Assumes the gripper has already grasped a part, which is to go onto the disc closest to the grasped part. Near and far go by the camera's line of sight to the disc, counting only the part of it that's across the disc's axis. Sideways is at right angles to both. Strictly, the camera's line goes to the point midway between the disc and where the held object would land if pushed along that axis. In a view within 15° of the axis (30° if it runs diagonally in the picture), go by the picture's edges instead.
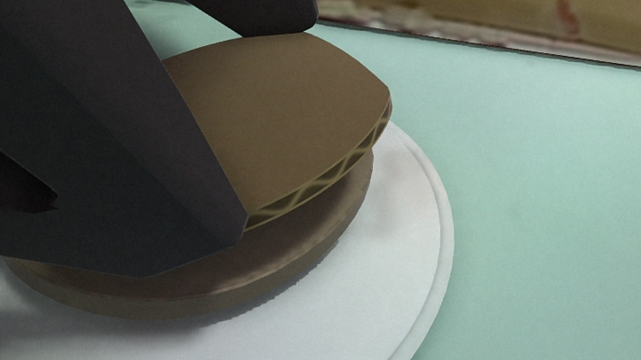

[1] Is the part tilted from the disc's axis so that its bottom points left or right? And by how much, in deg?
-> right, 18.7°
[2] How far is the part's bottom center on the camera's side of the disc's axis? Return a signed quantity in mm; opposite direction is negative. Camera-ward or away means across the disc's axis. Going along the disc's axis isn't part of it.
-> +2.5
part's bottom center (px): (232, 117)
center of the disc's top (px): (215, 154)
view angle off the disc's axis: 48.0°
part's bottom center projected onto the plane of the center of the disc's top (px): (232, 162)
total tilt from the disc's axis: 19.9°
